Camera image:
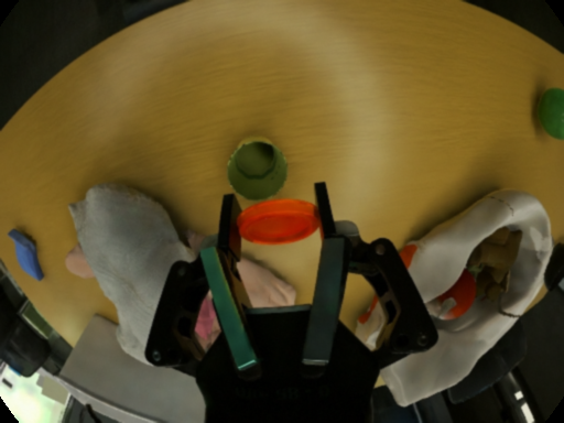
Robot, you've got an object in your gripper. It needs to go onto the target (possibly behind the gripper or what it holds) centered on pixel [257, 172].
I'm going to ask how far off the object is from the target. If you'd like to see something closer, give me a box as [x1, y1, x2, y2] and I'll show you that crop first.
[190, 90, 400, 300]
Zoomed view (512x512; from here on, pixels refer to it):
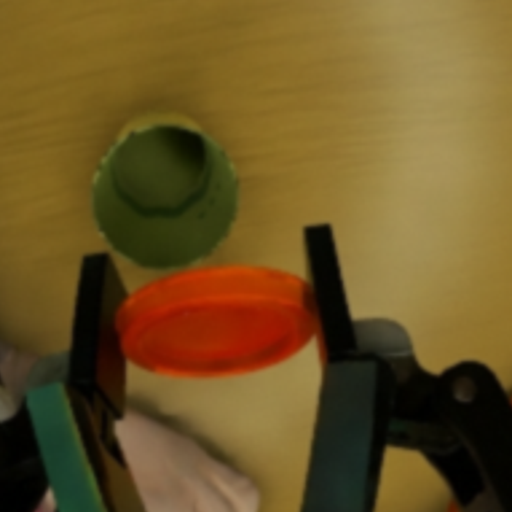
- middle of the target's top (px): [164, 200]
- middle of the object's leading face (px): [217, 317]
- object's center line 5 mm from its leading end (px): [219, 335]
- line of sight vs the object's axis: 65°
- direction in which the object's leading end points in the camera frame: [-0.10, -0.88, 0.46]
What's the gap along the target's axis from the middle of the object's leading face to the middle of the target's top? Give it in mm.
Hard to tell at this size: roughly 21 to 39 mm. A closer look would help.
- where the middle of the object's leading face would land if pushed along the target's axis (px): [212, 260]
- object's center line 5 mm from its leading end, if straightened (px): [218, 327]
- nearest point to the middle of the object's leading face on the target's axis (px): [158, 246]
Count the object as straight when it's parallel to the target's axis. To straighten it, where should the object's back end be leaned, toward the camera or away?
It should be leaned toward the camera.
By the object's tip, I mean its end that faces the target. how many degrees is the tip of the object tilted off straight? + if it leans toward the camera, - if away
+35°
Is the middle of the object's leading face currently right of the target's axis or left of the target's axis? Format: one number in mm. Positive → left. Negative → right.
-14.8
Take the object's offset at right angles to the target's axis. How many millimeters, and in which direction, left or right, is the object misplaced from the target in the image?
14.8 mm, right
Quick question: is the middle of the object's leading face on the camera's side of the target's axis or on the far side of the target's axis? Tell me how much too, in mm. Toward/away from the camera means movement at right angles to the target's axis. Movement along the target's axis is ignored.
far side, 19.3 mm
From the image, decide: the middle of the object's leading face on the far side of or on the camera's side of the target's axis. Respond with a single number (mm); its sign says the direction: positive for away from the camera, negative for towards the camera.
19.3
